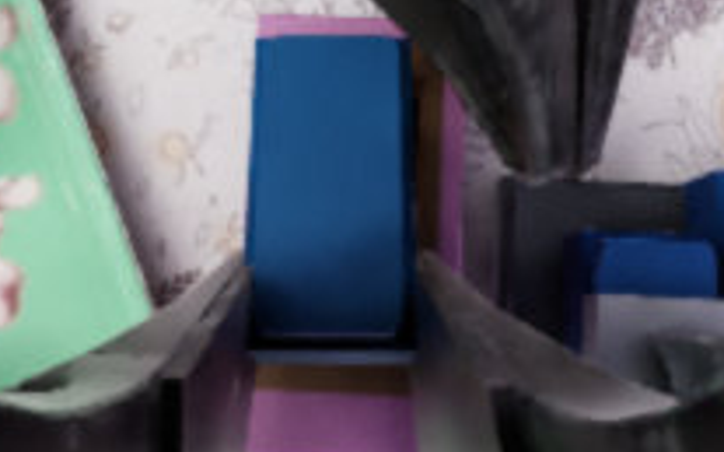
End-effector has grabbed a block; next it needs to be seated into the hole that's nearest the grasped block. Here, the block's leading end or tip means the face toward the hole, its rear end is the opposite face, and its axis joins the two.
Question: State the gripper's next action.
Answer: Swing the block's rear end 10° down in the image, pivoting on its leading end. Twist it 2° clockwise, as seen from its rear end. Shift the block 0.3 cm right and 0.2 cm up in the image. Then slide it straight in.
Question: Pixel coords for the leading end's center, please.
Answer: (333, 215)
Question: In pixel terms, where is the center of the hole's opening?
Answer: (348, 212)
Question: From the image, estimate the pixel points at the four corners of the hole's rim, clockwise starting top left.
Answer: (284, 71), (426, 78), (416, 360), (267, 353)
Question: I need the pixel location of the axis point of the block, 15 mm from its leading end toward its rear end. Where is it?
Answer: (331, 191)
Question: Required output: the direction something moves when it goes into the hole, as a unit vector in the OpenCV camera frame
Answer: [0.01, 0.12, 0.99]
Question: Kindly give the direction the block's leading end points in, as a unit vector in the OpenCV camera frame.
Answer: [0.02, 0.29, 0.96]
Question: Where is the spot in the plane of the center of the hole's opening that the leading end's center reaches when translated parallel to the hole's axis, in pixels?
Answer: (334, 221)
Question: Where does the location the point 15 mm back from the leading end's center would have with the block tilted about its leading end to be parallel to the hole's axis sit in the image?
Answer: (332, 204)
